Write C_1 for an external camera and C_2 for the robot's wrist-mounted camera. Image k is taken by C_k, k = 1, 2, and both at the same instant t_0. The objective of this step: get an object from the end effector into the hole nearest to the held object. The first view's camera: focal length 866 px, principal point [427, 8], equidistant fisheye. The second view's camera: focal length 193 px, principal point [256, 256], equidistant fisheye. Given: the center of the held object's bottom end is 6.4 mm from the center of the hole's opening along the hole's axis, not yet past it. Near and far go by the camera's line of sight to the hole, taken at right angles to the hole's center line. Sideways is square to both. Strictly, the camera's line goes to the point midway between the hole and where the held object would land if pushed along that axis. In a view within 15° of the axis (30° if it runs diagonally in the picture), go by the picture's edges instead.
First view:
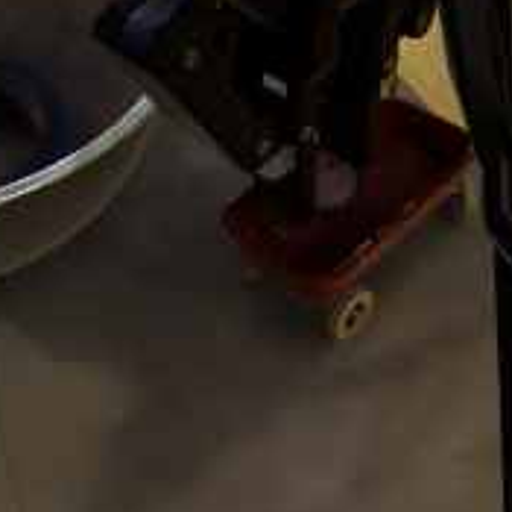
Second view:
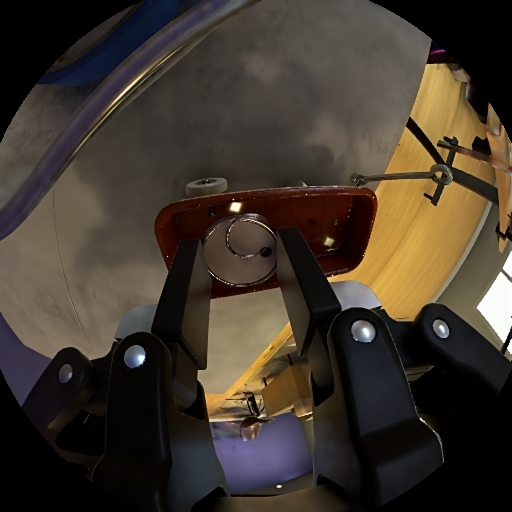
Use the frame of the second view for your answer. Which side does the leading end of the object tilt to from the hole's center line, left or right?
Right
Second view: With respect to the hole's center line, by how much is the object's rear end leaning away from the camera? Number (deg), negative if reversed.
-2
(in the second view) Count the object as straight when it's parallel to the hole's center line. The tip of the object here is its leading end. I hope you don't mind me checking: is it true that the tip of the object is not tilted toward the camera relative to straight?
Yes
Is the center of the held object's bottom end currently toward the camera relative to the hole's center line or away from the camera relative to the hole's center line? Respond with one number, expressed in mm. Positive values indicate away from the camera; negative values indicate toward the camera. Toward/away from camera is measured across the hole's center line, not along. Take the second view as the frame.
-10.5
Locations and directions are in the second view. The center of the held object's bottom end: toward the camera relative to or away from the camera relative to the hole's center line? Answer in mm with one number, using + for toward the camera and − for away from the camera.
10.5
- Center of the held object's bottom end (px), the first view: [316, 180]
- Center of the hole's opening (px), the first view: [359, 176]
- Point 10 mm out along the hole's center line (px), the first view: [360, 155]
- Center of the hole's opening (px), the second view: [282, 247]
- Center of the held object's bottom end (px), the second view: [243, 251]
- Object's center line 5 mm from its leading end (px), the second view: [243, 259]
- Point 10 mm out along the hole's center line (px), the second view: [290, 260]
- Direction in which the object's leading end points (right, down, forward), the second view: [-0.10, -0.57, 0.82]
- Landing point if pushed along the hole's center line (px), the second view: [240, 242]
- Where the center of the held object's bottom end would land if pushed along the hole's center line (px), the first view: [316, 194]
